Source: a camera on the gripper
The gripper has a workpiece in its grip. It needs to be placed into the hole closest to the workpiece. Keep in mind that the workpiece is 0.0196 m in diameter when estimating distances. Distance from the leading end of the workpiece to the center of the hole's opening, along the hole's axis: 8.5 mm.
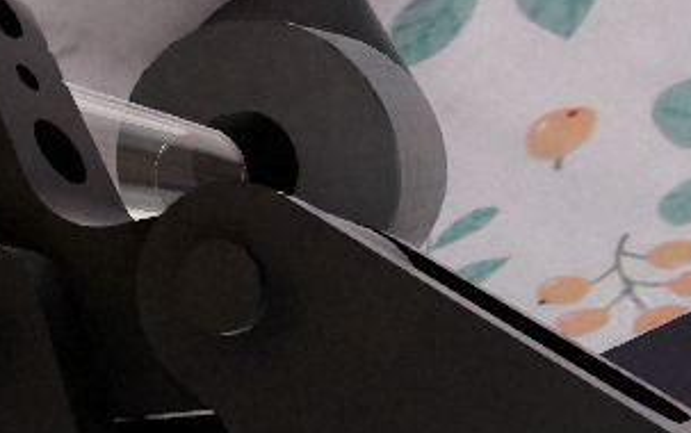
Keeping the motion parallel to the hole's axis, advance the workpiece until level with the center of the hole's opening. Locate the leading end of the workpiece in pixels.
[217, 176]

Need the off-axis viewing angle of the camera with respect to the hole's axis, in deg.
23°

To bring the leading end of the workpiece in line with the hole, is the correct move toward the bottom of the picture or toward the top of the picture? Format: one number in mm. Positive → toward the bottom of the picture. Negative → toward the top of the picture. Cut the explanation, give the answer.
-1.5

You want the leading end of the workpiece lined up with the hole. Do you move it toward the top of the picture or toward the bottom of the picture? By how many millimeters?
up, 1.5 mm

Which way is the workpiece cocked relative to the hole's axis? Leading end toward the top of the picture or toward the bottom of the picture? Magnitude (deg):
down, 8°

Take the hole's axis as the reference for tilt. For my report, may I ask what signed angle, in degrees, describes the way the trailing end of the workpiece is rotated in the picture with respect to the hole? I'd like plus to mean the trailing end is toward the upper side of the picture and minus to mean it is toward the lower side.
+8°

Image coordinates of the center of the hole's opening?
[243, 165]

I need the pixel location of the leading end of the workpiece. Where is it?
[198, 178]

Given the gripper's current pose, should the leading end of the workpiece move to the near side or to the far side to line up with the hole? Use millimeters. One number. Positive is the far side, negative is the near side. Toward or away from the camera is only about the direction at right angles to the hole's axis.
-5.6

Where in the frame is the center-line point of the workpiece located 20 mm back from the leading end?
[149, 168]

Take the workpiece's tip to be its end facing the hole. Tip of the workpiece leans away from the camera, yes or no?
Yes

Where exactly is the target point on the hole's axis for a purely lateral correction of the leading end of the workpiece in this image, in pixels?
[224, 167]
